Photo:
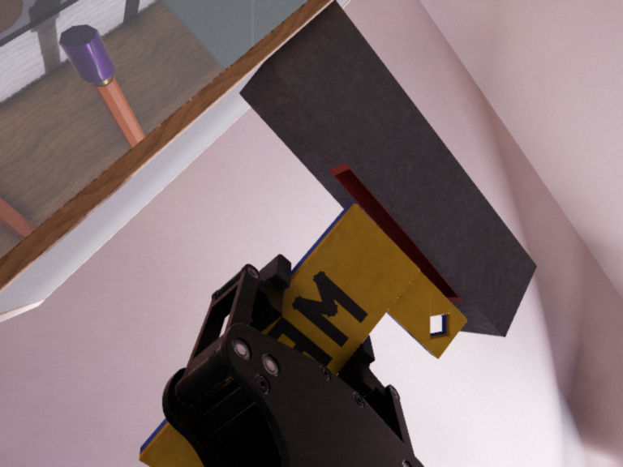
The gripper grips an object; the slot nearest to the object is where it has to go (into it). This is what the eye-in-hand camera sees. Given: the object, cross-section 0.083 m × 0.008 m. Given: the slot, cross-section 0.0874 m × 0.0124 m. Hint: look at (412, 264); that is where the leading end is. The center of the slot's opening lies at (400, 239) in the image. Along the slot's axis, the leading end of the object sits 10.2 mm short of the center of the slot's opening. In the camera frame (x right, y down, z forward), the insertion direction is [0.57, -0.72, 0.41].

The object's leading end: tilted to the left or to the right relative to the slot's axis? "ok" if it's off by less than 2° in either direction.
Right
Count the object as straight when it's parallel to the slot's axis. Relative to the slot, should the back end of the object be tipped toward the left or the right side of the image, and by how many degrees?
Toward the right side, 6 degrees
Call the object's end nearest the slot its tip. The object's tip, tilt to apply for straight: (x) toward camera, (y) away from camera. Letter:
y
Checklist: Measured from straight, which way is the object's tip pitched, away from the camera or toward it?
The tip is pitched 14° toward the camera.
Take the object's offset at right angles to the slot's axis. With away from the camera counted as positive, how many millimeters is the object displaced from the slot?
-3 mm
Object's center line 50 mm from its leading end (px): (343, 351)
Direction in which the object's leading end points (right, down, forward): [0.64, -0.75, 0.15]
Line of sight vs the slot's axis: 59°
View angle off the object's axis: 76°
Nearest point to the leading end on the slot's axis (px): (389, 254)
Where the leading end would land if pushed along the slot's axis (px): (422, 248)
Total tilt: 16°
